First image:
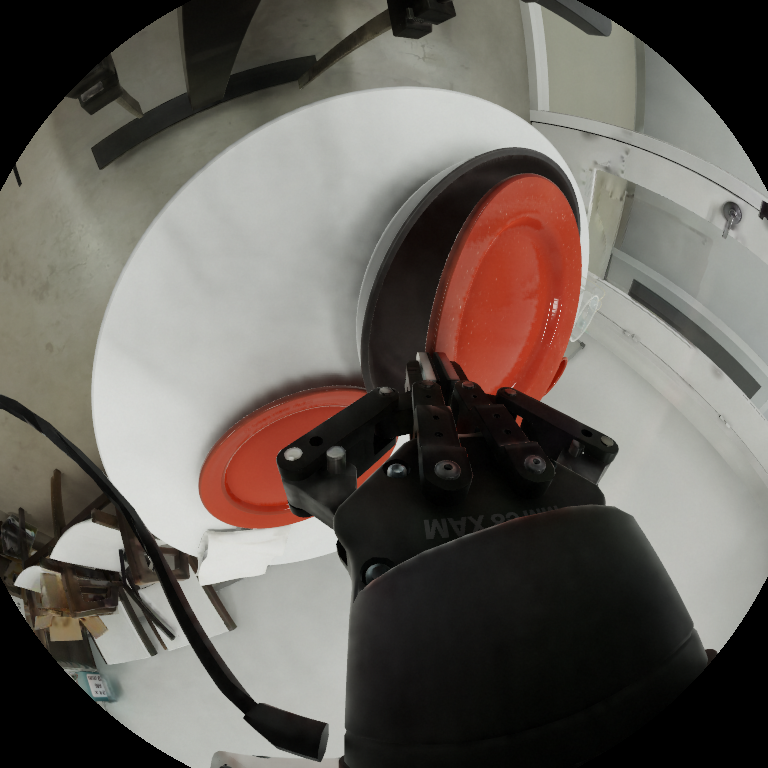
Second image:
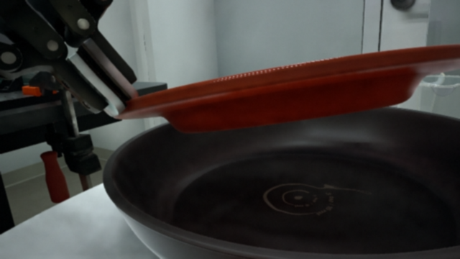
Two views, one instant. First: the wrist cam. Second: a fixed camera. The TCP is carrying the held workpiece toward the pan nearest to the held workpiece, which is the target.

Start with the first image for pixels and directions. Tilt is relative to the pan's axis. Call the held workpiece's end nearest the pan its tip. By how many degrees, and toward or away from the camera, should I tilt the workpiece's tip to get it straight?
2 degrees, toward the camera.

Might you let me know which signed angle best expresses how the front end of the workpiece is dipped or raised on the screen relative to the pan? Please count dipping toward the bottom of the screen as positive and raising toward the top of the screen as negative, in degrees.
+13°

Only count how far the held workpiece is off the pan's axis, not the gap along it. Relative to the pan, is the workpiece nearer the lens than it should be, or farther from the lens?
Nearer

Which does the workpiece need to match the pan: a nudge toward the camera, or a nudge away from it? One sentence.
It needs a nudge away from the camera.

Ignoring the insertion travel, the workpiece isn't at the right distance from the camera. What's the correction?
Move it farther from the camera.
